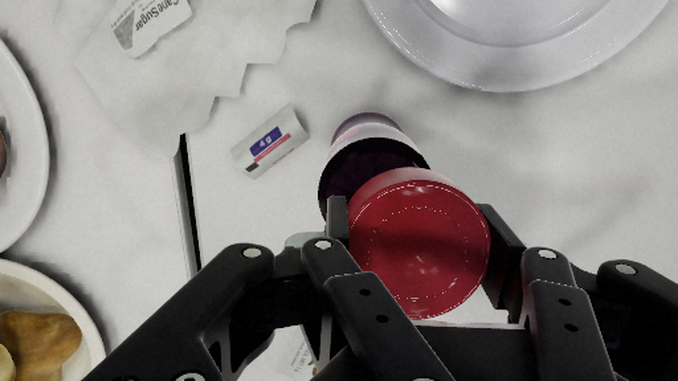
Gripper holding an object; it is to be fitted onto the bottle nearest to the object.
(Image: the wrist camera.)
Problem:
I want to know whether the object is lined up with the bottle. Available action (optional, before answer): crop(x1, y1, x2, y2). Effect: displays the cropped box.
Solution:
crop(310, 10, 600, 300)
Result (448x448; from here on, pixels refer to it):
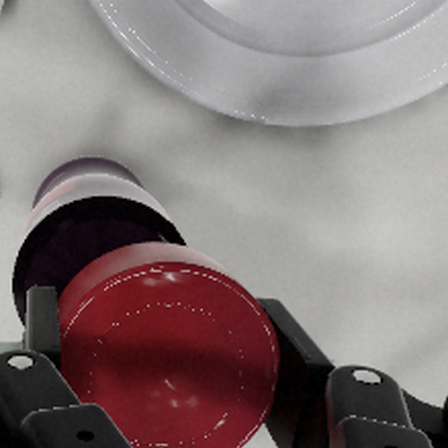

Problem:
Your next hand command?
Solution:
Tilt the object's tail end 2° to the left, pivoting on its leading end. Shift the object 8.2 mm to the left and 8.5 mm nearer to the camera. Then slide it straight on.

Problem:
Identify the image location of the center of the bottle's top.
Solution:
[105, 299]

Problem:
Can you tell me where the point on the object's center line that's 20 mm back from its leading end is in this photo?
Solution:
[165, 376]

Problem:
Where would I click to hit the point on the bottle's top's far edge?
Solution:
[124, 373]

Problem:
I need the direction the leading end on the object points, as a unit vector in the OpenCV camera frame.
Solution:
[0.00, -0.25, 0.97]

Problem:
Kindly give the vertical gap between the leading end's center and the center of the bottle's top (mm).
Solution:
14.1 mm

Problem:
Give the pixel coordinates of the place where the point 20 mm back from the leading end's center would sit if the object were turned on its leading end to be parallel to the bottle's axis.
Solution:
[162, 380]

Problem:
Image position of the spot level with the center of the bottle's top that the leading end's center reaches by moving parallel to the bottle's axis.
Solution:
[144, 322]

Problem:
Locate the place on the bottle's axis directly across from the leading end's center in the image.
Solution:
[108, 319]
